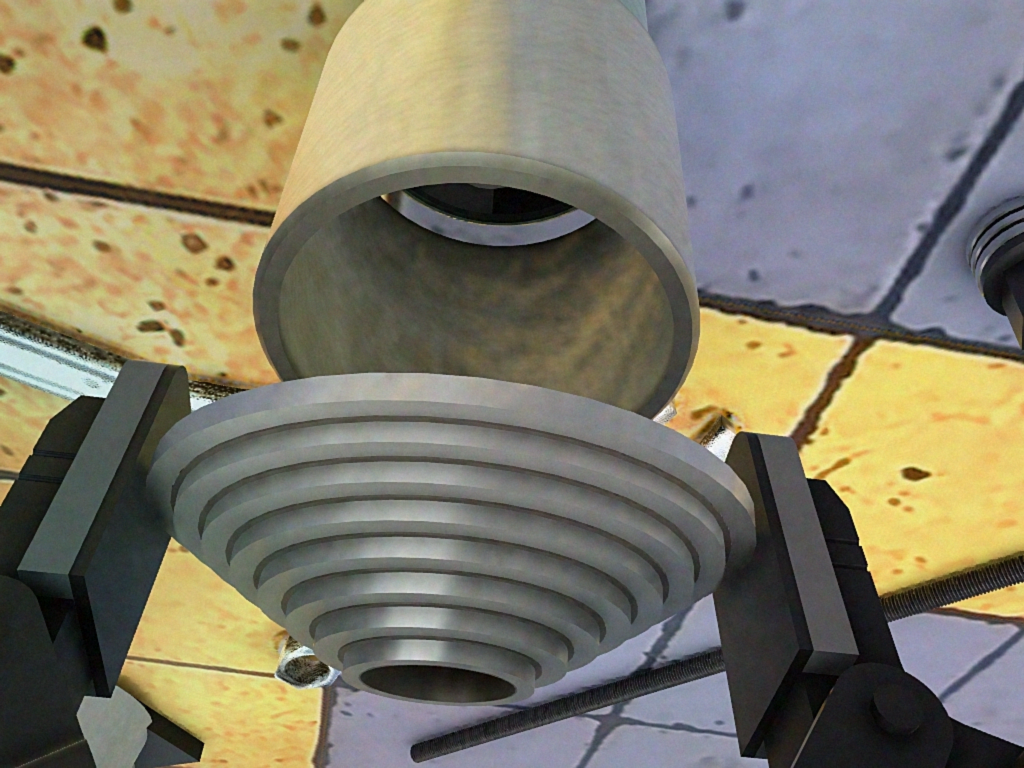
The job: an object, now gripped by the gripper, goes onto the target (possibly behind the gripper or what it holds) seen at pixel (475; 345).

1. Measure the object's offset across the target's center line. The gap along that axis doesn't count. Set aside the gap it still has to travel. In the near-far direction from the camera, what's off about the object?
It's too near the camera.

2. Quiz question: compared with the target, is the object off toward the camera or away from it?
Toward it

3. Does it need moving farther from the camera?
Yes.

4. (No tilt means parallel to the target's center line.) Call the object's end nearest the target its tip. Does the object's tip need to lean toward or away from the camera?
It needs to lean away from the camera.
